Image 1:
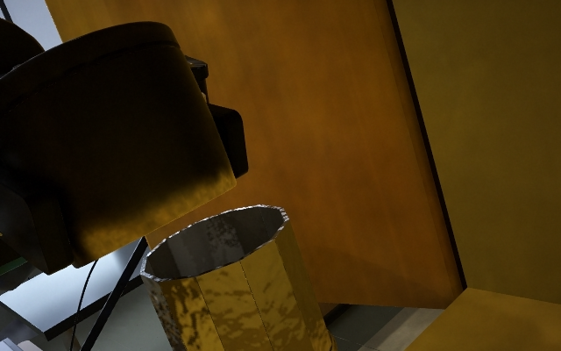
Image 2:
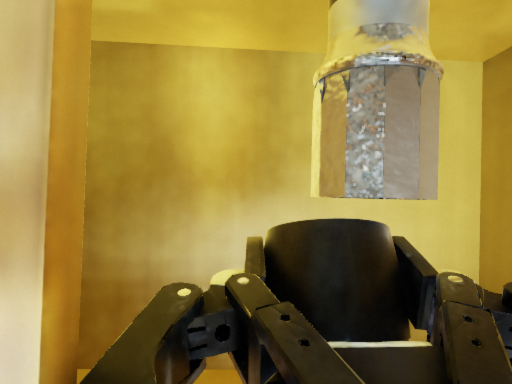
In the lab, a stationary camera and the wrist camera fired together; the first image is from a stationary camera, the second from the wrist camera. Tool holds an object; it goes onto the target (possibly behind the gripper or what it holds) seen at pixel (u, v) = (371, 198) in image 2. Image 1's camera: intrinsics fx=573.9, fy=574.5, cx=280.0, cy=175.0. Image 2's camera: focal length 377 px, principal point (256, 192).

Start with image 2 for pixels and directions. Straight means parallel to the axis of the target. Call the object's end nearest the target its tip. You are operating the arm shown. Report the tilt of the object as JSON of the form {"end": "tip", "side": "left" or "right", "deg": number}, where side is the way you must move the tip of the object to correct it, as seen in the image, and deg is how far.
{"end": "tip", "side": "right", "deg": 6}
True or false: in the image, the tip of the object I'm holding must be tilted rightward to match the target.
True
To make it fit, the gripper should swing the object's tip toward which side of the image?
Right
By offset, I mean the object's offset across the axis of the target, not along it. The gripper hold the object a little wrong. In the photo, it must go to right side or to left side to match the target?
Right side
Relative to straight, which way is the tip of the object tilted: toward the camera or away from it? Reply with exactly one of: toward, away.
away
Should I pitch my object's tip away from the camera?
No.
